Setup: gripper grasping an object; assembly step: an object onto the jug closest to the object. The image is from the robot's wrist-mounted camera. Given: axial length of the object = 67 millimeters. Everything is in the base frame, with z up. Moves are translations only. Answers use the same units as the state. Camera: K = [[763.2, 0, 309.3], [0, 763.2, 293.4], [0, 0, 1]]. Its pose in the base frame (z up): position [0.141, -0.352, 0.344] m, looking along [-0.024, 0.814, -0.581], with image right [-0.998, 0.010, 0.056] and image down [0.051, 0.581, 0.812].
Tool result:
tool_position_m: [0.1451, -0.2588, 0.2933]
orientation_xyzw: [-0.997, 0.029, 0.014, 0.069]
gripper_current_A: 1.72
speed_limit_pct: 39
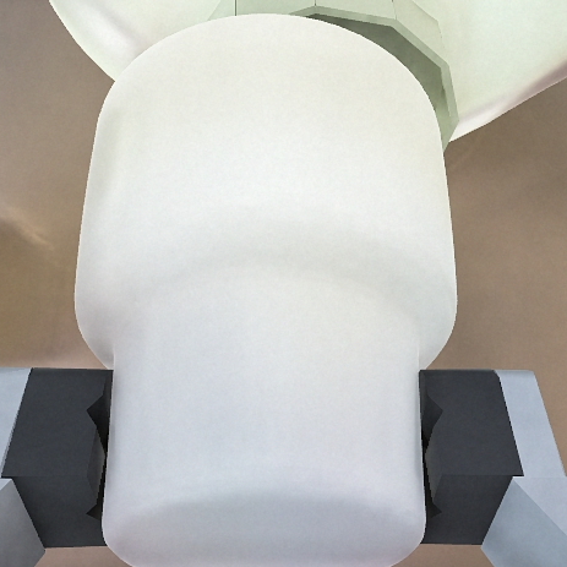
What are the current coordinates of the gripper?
[0.1451, -0.2588, 0.2933]
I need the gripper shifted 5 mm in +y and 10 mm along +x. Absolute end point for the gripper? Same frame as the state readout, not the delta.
[0.1551, -0.2538, 0.2933]
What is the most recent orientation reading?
[-0.997, 0.029, 0.014, 0.069]
